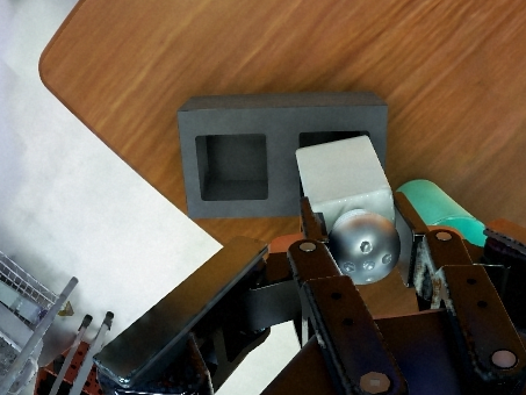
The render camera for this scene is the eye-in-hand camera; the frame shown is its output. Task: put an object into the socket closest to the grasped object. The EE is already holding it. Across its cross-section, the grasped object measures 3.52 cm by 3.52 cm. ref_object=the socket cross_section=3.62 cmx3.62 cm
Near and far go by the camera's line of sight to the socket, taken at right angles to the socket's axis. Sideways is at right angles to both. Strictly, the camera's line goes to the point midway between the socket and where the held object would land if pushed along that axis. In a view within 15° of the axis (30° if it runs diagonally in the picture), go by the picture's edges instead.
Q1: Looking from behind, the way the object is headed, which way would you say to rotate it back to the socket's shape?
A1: Clockwise.
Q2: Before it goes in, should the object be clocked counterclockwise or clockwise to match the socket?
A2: clockwise
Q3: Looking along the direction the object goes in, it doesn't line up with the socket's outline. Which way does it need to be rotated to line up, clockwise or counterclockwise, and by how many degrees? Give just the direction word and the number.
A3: clockwise 10
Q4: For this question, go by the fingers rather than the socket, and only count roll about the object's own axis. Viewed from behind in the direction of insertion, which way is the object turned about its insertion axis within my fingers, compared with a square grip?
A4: Anticlockwise
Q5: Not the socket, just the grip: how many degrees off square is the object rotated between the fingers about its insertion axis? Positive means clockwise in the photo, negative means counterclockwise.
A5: -10°
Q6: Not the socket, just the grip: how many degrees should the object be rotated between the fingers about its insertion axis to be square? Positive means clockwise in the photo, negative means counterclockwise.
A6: 10°
